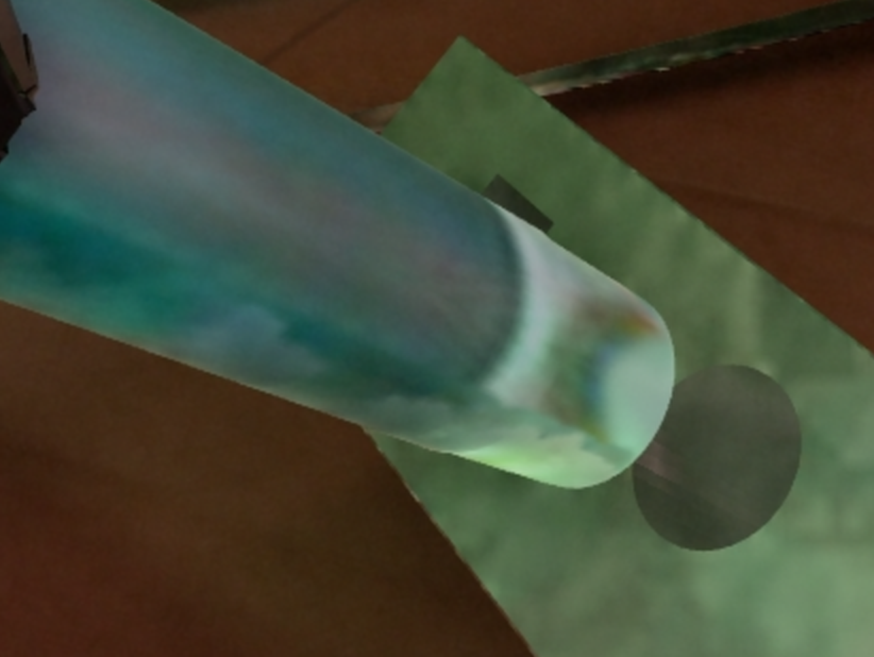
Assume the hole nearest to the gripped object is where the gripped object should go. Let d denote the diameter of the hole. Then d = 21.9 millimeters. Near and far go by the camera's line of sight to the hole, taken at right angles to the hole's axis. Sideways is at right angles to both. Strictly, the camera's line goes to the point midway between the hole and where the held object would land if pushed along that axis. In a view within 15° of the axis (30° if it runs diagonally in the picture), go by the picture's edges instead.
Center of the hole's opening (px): (713, 455)
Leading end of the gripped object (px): (594, 389)
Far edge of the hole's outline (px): (648, 416)
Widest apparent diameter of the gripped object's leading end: 206 px
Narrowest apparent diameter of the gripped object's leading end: 152 px
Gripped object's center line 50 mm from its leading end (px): (139, 177)
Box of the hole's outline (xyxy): [632, 364, 801, 550]
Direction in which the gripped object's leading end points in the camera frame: [0.56, 0.34, 0.76]
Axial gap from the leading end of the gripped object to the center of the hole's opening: 26.8 mm
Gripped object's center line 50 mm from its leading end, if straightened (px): (173, 139)
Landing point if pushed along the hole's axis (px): (726, 467)
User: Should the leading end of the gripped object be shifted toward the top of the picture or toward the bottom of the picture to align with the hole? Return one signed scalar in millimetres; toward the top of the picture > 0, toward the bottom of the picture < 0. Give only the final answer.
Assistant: 0.5
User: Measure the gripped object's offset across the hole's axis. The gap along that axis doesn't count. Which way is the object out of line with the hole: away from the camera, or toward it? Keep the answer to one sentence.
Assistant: It is out of line toward the camera.
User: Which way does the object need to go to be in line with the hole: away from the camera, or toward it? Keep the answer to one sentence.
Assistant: It needs to go away from the camera.
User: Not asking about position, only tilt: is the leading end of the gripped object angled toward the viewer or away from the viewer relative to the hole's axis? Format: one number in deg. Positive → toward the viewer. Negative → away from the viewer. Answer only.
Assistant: 1
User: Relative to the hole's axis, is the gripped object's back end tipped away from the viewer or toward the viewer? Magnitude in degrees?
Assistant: Away, 1°
